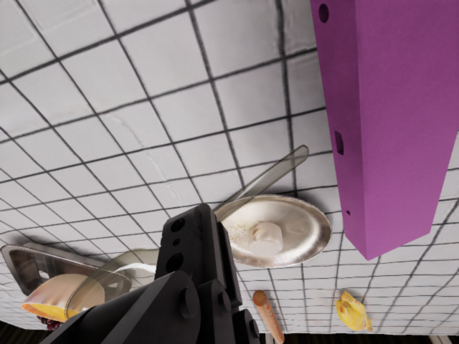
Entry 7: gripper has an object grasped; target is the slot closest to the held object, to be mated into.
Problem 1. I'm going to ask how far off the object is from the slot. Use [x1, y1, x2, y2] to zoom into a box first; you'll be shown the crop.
[260, 90, 410, 240]
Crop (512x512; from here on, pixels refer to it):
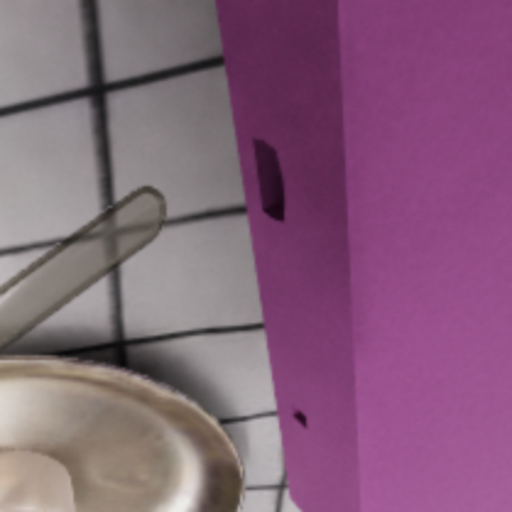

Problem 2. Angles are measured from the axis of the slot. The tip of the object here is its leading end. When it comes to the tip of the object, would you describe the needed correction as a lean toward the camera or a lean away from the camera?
Toward

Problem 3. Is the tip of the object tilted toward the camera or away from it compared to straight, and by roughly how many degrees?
Away from the camera, 11°

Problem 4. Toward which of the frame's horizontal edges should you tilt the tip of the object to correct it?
Toward the bottom edge

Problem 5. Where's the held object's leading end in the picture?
x=165, y=200

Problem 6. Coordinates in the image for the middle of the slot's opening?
x=270, y=182

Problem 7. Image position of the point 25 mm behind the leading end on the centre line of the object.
x=40, y=291

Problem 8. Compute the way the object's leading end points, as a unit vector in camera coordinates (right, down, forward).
[0.81, -0.56, 0.14]

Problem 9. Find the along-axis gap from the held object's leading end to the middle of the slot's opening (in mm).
15.1 mm

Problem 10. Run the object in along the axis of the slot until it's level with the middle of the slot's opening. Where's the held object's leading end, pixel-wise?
x=254, y=156
